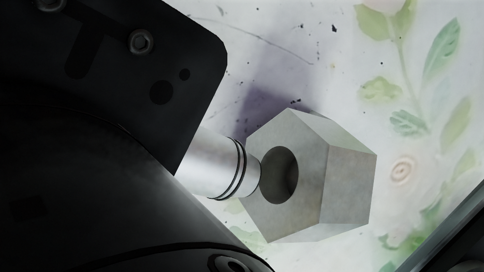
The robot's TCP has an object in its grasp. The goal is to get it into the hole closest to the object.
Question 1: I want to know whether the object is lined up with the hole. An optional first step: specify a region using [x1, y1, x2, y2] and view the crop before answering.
[160, 100, 320, 260]
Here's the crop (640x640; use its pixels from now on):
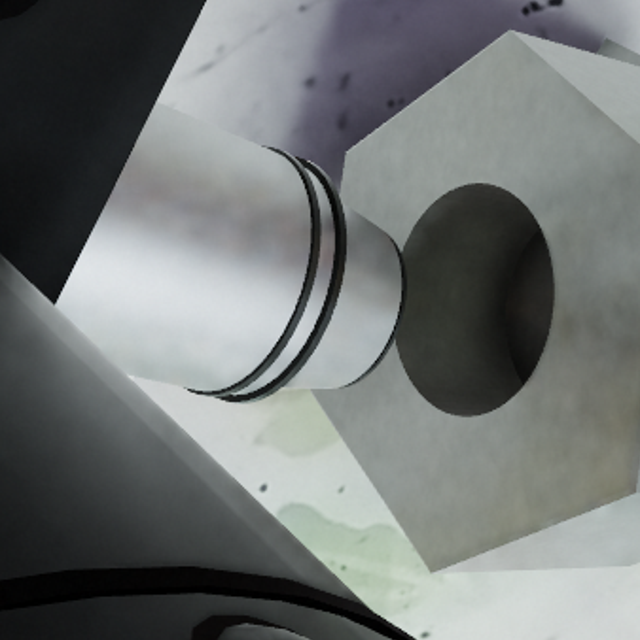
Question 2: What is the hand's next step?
Swing the object's back end 9 degrees down in the image, pivoting on its leading end. Shift the object 3.1 mm up in the image and 2.4 mm toward the camera. Then push it straight in.
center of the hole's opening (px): (468, 298)
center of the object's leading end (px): (349, 306)
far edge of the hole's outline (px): (392, 290)
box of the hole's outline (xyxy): [392, 183, 553, 415]
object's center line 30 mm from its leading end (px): (180, 252)
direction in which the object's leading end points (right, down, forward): [0.75, 0.31, 0.59]
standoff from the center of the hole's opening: 20.6 mm
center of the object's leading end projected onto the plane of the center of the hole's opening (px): (454, 317)
